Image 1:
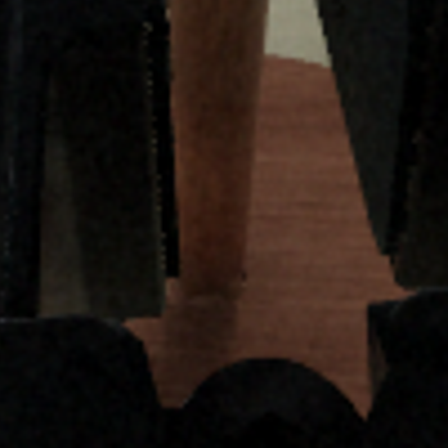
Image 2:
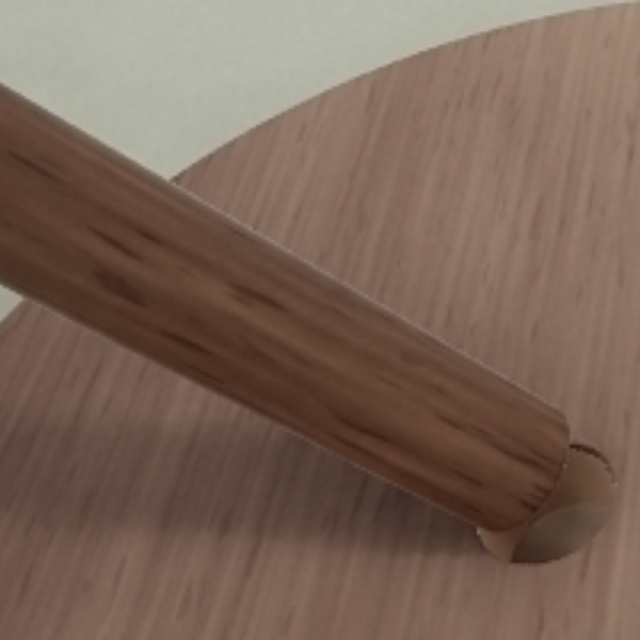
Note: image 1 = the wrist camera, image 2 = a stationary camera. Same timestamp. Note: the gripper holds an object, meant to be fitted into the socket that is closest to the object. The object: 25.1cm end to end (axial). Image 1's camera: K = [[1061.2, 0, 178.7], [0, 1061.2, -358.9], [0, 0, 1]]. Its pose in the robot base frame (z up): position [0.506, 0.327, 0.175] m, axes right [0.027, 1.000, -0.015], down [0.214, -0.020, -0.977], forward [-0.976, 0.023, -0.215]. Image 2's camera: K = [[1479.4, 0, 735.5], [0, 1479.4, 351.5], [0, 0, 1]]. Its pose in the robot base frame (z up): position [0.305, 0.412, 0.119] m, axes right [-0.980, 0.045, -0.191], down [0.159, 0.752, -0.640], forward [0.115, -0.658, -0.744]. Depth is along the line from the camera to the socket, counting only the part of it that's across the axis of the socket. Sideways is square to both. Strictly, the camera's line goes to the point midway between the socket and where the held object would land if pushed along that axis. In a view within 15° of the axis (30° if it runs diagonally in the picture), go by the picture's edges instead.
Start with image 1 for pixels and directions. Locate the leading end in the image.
(213, 252)
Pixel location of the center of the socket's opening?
(209, 277)
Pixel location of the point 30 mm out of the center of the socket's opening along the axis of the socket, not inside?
(208, 136)
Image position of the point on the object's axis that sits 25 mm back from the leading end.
(214, 209)
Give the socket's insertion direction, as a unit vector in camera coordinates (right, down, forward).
[0.01, 0.98, 0.21]
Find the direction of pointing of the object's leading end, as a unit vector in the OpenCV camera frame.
[0.02, 0.70, 0.71]
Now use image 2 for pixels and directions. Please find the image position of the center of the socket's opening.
(543, 499)
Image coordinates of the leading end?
(527, 471)
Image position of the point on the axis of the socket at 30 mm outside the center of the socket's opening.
(424, 266)
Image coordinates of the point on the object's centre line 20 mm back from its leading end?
(328, 363)
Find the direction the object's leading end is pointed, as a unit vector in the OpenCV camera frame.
[0.70, 0.46, 0.55]
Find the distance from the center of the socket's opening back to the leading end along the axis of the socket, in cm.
0.52
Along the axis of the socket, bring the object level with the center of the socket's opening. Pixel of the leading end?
(544, 505)
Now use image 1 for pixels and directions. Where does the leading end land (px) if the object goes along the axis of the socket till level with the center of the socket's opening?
(213, 276)
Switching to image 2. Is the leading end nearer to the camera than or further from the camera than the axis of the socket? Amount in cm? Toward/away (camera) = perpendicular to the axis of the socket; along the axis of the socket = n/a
0.07 cm nearer
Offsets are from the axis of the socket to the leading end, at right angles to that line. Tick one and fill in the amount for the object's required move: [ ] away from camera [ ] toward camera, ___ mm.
Away from camera, 0.7 mm
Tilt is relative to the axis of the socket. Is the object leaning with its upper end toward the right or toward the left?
Its upper end is leaning toward the left.
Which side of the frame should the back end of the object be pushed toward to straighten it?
Right
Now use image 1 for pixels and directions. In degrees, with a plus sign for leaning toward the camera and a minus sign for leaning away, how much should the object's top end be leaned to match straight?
-33°
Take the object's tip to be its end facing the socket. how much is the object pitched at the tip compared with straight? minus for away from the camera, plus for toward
-33°
